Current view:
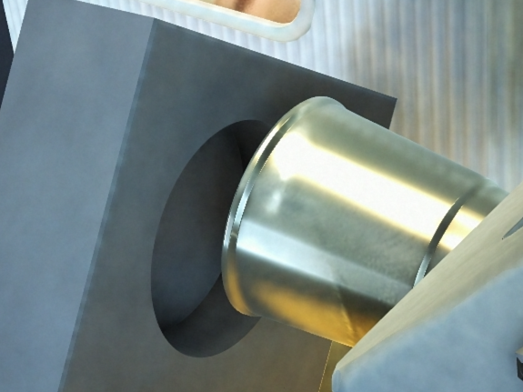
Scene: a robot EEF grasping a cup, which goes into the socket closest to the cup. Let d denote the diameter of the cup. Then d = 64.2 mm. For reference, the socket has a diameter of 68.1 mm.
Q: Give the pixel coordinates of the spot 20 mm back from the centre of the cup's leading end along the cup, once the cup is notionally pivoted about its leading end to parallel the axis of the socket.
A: [348, 224]
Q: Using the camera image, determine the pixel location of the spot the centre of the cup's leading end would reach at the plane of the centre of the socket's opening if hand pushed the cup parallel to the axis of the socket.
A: [255, 196]
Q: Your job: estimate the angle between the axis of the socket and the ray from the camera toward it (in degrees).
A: 57
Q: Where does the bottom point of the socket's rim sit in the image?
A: [193, 357]
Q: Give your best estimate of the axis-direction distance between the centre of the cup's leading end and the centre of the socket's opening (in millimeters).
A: 11.1
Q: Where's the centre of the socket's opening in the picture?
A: [230, 239]
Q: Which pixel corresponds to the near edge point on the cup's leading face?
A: [235, 189]
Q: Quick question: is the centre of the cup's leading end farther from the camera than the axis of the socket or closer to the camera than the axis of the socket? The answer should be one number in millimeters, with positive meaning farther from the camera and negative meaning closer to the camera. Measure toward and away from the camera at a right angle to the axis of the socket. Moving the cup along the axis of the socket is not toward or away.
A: 5.8
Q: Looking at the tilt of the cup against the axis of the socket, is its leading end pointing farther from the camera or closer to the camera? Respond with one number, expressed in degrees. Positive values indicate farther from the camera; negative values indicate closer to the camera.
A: -6
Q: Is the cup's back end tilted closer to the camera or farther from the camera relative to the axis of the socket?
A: farther
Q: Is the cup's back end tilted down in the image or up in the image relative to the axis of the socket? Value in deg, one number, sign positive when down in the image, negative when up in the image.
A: 5
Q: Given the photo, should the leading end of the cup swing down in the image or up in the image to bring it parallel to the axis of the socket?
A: down
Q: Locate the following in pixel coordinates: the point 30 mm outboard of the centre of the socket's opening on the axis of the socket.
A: [319, 268]
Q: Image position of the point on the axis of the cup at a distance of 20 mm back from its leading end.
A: [349, 231]
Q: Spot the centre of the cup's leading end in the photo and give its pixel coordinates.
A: [287, 206]
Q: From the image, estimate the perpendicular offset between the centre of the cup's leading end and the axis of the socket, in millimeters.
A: 14.8
